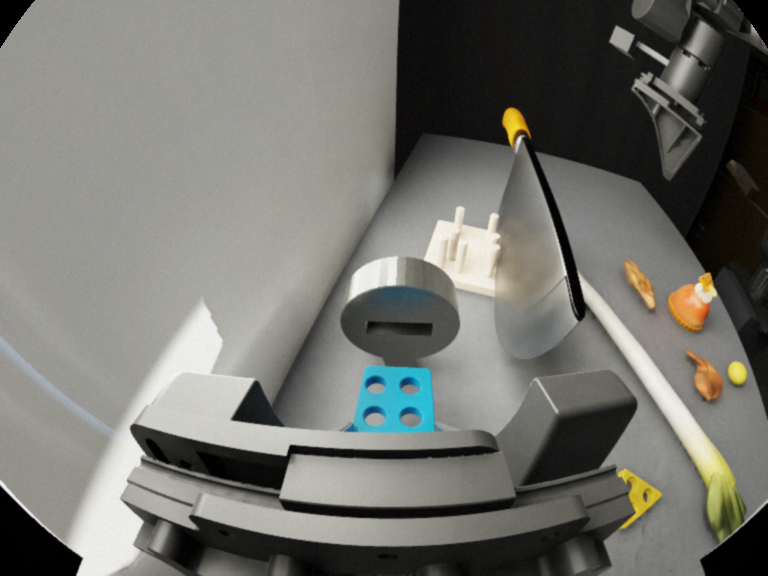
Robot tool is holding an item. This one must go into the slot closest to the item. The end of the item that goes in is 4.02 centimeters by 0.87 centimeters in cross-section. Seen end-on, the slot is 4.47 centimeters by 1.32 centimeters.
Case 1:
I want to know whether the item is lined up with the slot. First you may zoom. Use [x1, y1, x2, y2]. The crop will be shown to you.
[320, 310, 480, 470]
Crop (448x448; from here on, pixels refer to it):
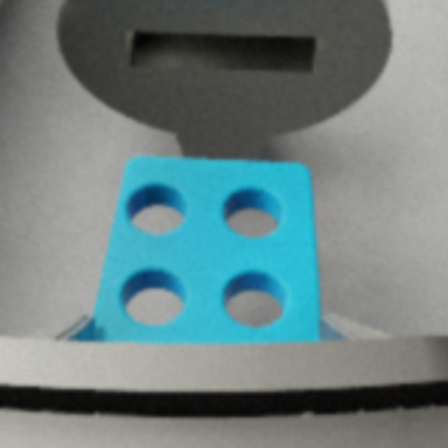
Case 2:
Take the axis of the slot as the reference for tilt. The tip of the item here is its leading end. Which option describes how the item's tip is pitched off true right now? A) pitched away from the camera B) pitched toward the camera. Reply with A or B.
A
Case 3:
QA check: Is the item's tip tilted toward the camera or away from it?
The tip is tilted 5.2° away from the camera.
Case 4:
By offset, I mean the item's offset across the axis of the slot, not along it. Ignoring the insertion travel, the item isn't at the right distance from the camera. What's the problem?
It's too far from the camera.
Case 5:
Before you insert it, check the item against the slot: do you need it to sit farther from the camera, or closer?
Closer
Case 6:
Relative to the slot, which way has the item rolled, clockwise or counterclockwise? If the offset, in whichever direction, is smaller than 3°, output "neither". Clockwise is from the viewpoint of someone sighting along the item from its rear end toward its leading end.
neither
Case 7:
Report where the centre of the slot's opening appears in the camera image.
(223, 52)
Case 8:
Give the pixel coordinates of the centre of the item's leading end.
(217, 169)
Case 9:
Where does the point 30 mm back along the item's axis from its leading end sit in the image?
(211, 293)
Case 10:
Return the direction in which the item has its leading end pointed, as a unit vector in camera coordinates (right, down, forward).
[0.06, -0.64, 0.77]
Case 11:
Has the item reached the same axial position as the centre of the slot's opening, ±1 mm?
No
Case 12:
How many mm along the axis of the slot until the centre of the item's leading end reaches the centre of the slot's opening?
29.5 mm
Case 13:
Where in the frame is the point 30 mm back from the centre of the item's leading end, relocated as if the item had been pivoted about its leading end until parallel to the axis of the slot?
(210, 298)
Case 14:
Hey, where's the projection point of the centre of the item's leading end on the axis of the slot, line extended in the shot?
(218, 162)
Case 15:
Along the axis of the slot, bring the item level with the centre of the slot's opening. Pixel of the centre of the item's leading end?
(222, 59)
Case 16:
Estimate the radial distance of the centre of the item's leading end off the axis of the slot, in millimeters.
2.7 mm
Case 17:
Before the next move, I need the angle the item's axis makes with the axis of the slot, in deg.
5.3°
